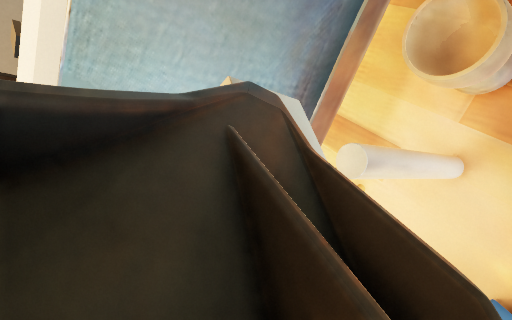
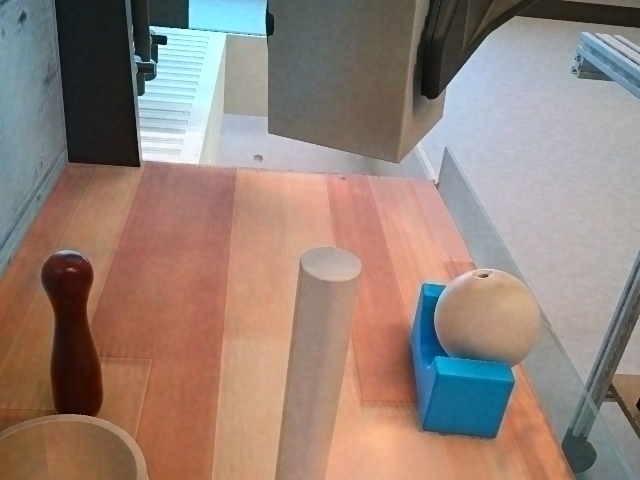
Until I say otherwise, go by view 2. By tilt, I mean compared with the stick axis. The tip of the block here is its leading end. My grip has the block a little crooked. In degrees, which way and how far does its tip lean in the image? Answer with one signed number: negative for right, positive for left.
-3.6°

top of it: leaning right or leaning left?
left

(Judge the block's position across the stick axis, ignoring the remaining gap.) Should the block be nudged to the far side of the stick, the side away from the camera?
Yes

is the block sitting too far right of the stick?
yes

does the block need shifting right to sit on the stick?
no

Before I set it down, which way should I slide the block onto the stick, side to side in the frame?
Left
